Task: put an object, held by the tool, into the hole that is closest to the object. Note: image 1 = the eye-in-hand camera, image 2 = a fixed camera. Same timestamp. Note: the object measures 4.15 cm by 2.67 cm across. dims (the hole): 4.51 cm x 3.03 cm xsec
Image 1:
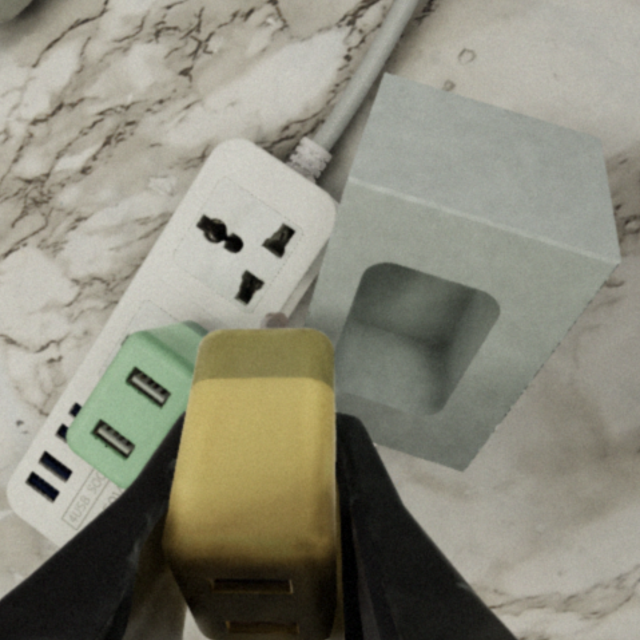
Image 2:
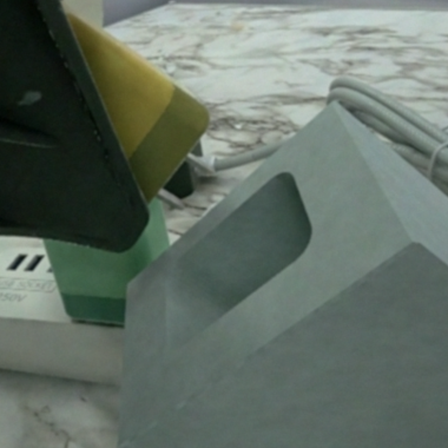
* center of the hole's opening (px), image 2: (228, 259)
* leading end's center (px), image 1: (277, 333)
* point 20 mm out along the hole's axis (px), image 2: (163, 214)
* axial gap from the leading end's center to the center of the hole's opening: 5 mm
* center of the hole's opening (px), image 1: (405, 346)
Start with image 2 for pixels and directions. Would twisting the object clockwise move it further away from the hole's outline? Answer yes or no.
No
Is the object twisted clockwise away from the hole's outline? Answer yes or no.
No
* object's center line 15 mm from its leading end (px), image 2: (155, 164)
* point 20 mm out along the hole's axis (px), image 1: (393, 414)
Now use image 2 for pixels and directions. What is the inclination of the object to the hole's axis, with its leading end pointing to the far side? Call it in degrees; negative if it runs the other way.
11
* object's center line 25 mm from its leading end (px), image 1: (270, 422)
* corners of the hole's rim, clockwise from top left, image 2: (165, 270), (288, 163), (318, 243), (166, 358)
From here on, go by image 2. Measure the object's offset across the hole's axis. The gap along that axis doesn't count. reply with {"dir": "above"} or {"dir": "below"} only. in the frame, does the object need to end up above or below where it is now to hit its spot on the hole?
{"dir": "below"}
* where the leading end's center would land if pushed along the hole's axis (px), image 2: (209, 198)
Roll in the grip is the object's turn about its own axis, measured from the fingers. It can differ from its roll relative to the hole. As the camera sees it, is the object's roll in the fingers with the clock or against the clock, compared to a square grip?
against the clock
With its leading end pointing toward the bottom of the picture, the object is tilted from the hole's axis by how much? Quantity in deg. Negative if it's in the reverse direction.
-5
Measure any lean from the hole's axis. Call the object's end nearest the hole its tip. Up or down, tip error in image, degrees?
Up 5°
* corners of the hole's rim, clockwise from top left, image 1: (369, 255), (509, 299), (435, 421), (322, 384)
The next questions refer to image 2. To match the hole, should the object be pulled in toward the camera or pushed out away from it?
Pulled in
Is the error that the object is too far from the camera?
Yes
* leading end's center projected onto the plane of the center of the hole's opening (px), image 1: (283, 318)
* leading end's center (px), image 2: (195, 188)
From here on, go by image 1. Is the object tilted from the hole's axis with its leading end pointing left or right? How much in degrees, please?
12° left
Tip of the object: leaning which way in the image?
Left
